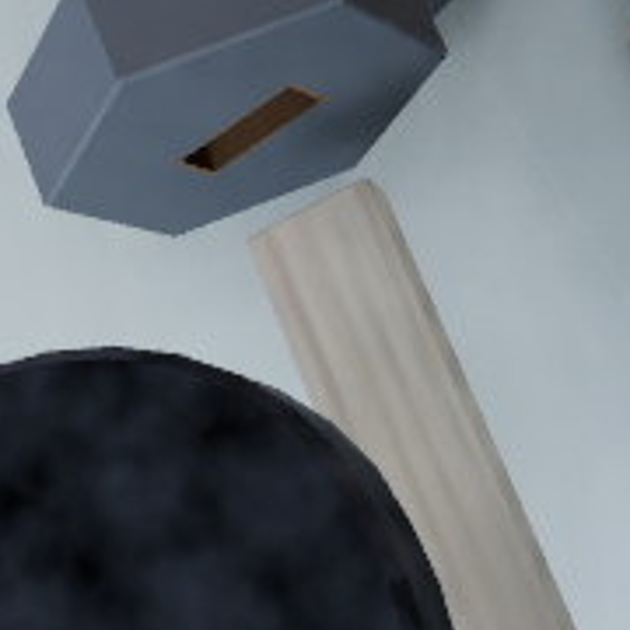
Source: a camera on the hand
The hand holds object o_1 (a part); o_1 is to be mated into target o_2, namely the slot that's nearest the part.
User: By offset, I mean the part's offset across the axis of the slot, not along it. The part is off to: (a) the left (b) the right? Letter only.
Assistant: b
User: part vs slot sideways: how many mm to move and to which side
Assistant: 3 mm, left
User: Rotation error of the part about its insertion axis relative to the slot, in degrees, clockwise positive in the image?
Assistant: +11
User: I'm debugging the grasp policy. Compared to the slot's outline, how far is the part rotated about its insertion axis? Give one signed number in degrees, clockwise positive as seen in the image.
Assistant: 11°
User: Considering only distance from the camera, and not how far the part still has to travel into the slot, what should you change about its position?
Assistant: Move it farther from the camera
